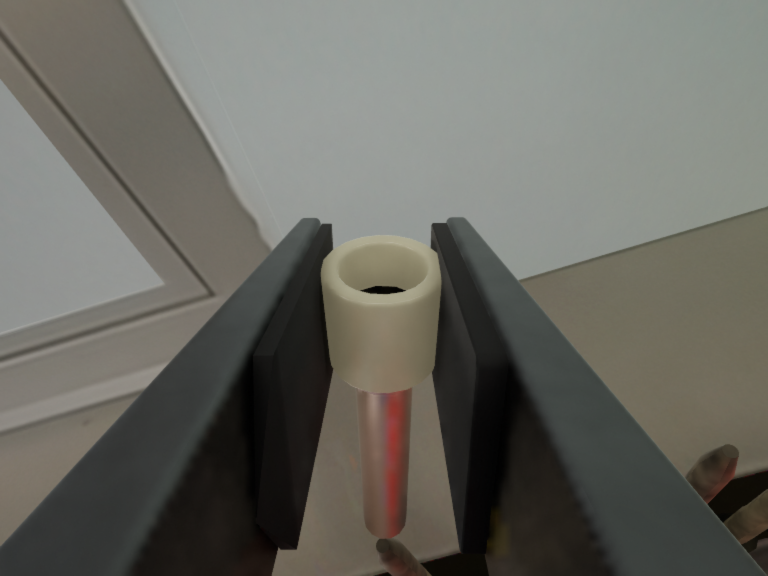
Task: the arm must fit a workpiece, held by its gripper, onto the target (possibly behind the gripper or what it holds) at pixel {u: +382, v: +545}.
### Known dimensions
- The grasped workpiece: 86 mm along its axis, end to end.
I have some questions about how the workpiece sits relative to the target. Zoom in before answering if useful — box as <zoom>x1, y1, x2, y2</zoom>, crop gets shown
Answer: <zoom>330, 466, 440, 576</zoom>
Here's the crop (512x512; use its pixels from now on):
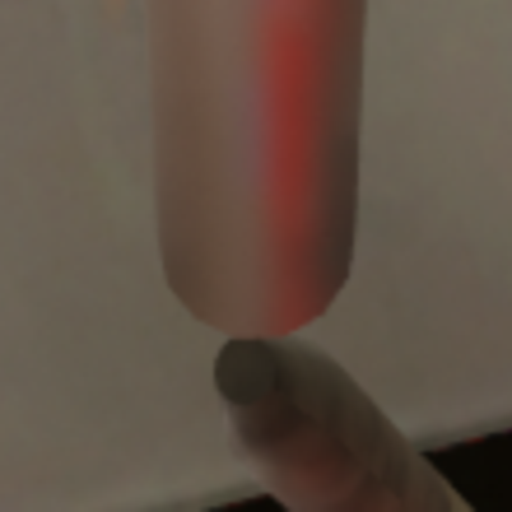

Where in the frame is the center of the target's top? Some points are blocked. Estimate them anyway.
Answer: (244, 369)

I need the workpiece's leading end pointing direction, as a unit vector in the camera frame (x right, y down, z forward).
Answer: [0.01, 0.80, 0.60]

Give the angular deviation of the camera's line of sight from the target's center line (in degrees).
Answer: 17.7 degrees

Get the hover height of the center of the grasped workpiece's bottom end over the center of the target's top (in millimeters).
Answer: 8 mm

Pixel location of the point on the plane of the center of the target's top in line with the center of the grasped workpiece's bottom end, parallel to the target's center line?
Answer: (284, 269)

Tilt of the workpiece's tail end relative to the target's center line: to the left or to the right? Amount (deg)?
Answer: Right, 12.7 degrees

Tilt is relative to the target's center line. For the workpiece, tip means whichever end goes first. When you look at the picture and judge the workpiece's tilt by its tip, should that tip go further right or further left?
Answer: The tip should go further right.

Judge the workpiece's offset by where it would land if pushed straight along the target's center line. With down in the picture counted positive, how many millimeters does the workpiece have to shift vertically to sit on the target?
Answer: 6 mm

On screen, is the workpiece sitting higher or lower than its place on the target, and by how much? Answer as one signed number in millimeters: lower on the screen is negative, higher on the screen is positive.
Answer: +6 mm

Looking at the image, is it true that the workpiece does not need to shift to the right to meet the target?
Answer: Yes

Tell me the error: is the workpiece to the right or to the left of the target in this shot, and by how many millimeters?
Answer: To the right, 3 millimeters

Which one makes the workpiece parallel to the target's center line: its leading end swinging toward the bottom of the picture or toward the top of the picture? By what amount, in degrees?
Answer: Up, 11.9 degrees

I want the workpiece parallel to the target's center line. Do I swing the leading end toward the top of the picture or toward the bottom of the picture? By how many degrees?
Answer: Up, 11.9 degrees

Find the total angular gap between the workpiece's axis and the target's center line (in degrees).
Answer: 17.5 degrees
